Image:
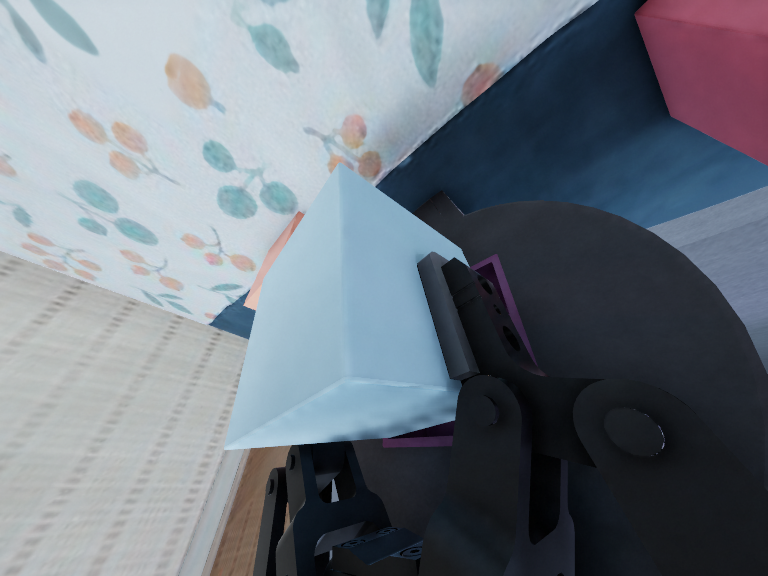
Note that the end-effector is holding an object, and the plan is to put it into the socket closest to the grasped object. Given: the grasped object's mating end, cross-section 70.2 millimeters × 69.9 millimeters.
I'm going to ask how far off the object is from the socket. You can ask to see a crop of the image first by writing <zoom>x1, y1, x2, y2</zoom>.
<zoom>80, 110, 530, 560</zoom>
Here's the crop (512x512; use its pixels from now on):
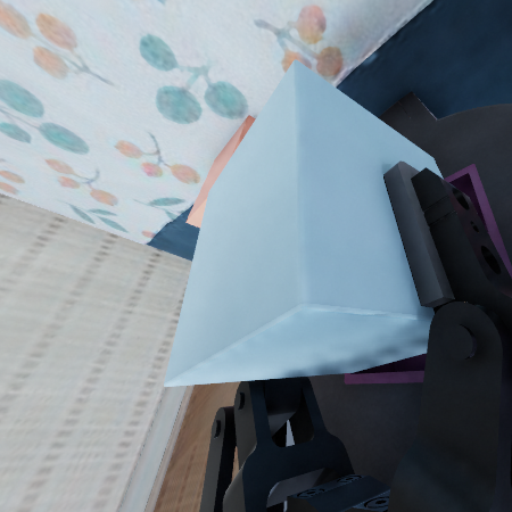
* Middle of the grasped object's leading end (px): [394, 263]
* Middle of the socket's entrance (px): [409, 272]
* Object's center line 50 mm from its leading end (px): [293, 235]
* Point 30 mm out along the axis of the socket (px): [364, 250]
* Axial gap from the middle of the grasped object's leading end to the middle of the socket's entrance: 12 mm
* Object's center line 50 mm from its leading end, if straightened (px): [299, 215]
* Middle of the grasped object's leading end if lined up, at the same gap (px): [393, 264]
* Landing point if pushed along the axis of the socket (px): [410, 271]
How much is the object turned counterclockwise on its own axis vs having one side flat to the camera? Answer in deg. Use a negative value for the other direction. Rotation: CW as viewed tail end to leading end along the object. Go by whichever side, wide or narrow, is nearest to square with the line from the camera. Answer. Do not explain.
+36
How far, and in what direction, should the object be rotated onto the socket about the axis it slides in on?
7 degrees clockwise
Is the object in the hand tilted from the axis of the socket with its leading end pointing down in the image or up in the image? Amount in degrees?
Up, 7°
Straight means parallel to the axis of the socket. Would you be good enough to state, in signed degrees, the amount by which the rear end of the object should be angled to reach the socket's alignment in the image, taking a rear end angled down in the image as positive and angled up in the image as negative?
-7°
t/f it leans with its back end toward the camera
true
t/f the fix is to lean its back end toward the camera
false
